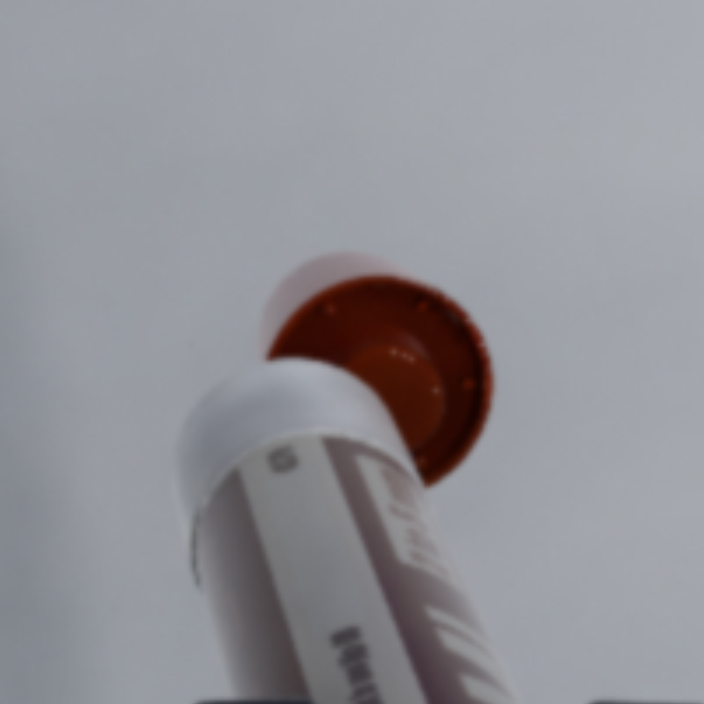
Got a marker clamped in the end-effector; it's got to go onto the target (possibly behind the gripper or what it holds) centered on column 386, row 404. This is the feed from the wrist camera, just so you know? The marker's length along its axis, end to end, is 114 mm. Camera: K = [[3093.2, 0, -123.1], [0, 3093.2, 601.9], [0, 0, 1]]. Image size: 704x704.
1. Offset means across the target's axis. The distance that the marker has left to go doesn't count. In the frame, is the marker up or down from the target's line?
It's down from the line in the frame.
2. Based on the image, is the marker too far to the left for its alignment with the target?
Yes
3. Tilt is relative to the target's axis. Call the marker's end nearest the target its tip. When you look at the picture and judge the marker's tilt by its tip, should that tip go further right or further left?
The tip should go further right.
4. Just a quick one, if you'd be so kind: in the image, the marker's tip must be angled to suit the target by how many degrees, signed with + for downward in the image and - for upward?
+7°
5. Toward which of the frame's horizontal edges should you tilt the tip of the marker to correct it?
Toward the bottom edge
